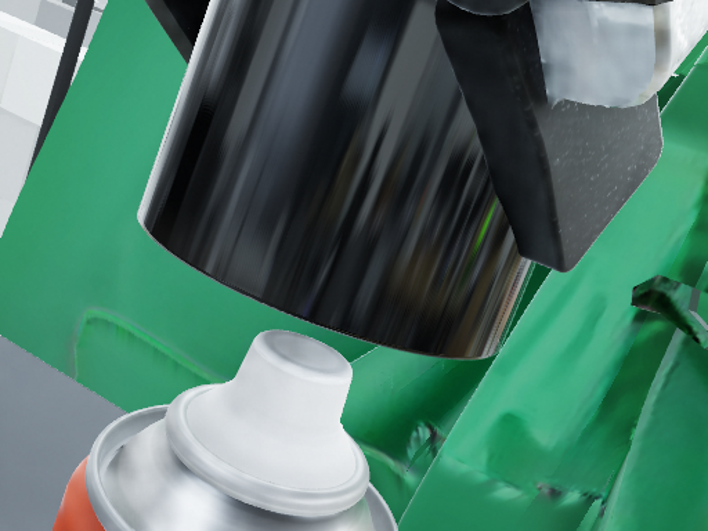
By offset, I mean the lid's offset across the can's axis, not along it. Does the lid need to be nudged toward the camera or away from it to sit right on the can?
Away from it

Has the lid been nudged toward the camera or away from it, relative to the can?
Toward it

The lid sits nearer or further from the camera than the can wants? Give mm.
Nearer, 2 mm.

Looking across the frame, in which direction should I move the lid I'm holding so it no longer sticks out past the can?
To the right.

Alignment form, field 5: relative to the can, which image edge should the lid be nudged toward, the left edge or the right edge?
Right edge

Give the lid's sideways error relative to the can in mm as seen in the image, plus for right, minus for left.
-2 mm
